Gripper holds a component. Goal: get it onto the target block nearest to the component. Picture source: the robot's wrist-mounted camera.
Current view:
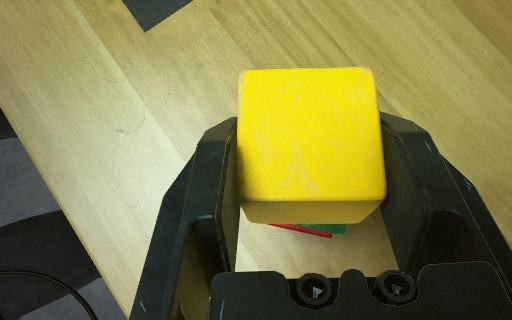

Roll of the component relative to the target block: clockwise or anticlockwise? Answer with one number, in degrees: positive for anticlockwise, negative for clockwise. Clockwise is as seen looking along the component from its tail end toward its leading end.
13
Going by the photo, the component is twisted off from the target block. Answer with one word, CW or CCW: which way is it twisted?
CCW
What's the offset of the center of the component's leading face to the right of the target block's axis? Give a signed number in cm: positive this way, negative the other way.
-0.49
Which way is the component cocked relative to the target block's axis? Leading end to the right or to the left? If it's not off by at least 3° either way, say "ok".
ok
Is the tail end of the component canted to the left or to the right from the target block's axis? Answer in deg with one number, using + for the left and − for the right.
-1
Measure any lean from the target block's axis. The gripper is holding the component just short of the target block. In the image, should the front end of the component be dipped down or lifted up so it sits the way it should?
up
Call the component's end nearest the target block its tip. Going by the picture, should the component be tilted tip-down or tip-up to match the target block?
tip-up
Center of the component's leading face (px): [301, 171]
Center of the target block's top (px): [310, 183]
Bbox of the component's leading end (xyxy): [248, 121, 360, 224]
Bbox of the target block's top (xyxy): [258, 133, 361, 236]
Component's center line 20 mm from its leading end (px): [304, 153]
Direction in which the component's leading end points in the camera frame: [0.07, 0.32, 0.95]
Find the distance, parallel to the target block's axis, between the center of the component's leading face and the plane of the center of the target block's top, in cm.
Unclear when looking along the axis: probably 2.80 to 4.70 cm. A side view would settle it.
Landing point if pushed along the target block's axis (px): [299, 181]
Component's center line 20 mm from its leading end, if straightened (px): [303, 162]
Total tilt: 9°
